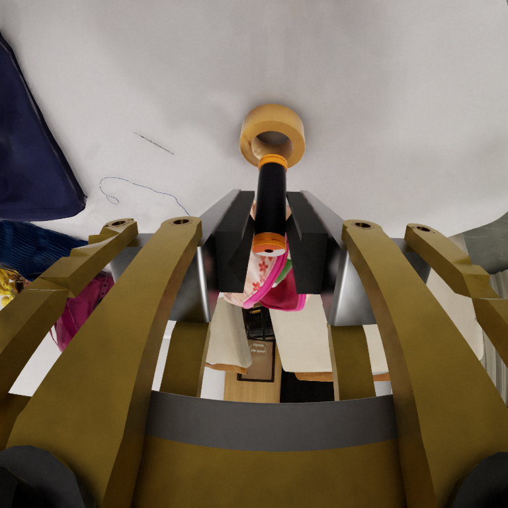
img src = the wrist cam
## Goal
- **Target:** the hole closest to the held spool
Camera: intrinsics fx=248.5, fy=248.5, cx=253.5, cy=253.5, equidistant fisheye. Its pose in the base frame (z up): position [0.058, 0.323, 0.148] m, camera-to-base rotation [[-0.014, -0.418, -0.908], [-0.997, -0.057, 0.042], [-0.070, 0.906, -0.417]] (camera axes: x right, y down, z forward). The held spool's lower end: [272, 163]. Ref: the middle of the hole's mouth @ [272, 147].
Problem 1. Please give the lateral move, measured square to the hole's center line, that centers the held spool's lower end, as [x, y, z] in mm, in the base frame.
[0.5, 0.6, 0.0]
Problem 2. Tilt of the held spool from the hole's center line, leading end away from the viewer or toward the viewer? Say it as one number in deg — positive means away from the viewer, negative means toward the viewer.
-4.6
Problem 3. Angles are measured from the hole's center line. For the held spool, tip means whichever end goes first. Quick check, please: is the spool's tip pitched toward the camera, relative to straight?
Yes
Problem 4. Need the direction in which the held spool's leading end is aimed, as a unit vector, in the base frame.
[0.08, 0.00, -1.00]
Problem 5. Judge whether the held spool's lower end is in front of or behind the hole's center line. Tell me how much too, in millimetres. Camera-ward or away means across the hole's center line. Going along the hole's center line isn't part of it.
0.5 mm behind
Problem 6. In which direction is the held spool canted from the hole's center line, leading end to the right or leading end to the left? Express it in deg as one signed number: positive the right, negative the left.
+0.3
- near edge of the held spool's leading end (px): [273, 153]
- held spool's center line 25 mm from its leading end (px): [271, 195]
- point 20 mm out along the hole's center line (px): [271, 169]
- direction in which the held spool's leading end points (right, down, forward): [0.07, -0.94, 0.34]
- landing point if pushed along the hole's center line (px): [273, 148]
